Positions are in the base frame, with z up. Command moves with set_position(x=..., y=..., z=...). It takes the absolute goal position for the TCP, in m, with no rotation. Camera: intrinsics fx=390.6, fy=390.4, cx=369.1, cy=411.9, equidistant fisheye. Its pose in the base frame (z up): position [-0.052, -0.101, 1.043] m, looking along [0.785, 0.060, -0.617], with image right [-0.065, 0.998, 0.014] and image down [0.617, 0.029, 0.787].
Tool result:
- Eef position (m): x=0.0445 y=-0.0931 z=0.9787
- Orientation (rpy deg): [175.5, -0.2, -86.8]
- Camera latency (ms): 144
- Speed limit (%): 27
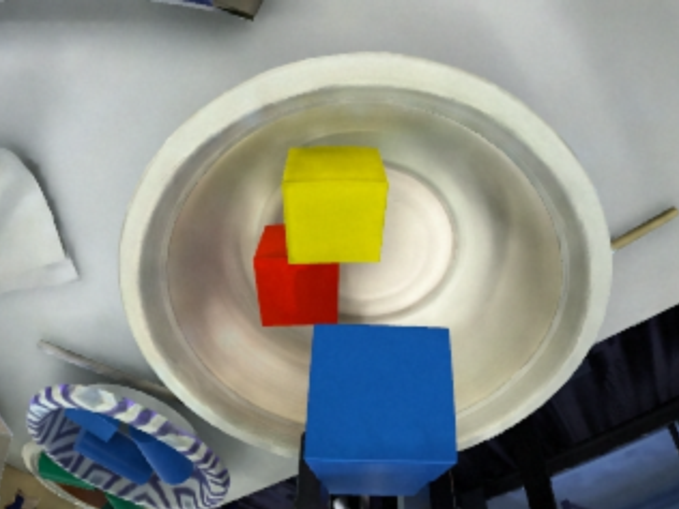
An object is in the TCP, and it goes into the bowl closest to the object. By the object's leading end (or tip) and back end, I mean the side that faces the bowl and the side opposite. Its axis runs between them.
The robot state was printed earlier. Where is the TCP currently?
x=0.0445 y=-0.0931 z=0.9787
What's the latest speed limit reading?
27%
